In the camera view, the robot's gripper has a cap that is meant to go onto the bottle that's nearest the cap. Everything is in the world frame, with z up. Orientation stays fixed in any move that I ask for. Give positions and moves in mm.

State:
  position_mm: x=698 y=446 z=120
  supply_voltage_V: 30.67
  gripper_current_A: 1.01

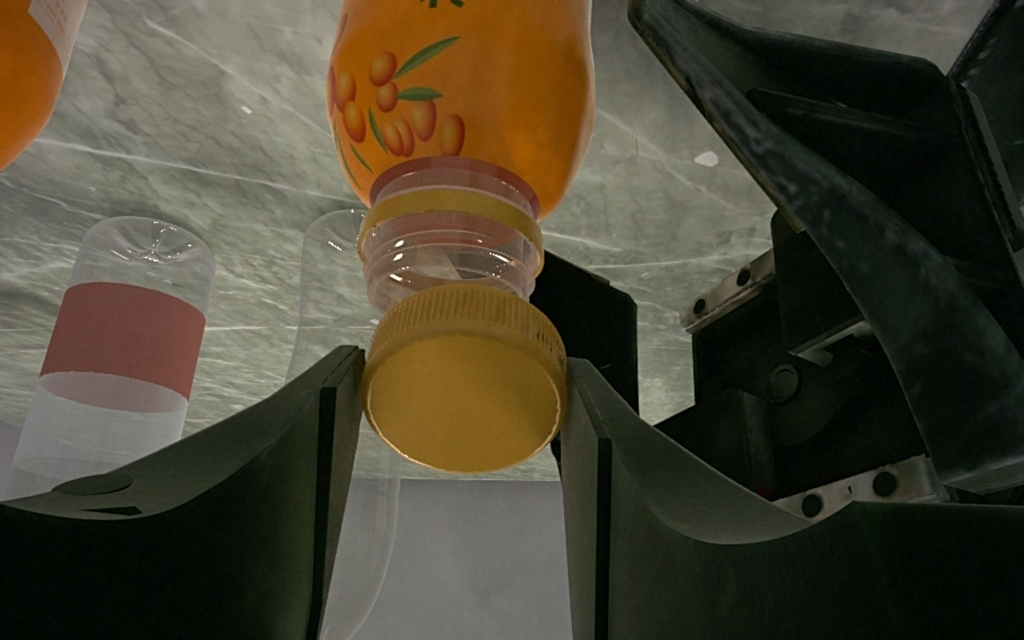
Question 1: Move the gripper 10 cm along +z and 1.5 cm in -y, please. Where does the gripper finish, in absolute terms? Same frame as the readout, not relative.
x=698 y=431 z=220
